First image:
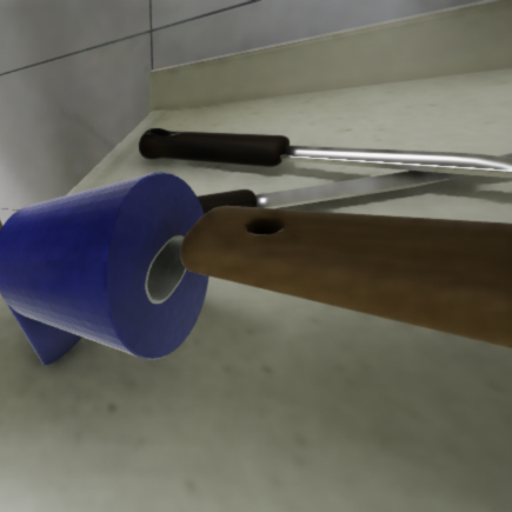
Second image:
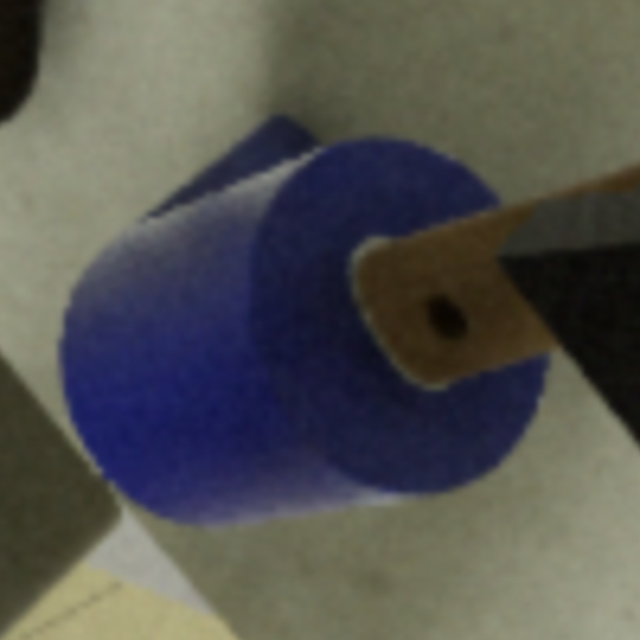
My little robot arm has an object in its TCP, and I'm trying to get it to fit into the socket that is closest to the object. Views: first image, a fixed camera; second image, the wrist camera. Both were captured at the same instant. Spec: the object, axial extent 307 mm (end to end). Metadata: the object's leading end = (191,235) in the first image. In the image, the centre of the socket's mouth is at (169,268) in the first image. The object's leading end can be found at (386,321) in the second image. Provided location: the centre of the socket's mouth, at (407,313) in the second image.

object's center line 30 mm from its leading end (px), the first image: (365,260)
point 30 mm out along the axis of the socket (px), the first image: (312,276)
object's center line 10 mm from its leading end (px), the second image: (438,305)
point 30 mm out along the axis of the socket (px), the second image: (537,275)
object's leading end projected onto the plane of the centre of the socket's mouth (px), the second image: (356,330)
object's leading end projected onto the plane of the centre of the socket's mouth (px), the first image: (164,236)

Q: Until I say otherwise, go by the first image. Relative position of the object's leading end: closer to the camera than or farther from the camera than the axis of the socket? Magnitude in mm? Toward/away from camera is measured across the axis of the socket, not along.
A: closer, 2.9 mm

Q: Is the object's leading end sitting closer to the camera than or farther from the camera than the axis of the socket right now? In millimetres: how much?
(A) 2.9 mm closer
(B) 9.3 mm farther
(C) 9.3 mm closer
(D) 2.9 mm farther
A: A

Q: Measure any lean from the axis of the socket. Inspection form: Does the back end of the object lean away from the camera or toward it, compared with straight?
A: The back end leans 4° away from the camera.

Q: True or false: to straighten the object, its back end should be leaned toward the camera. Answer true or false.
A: true

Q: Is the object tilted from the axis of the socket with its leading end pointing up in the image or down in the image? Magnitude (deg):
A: up, 11°
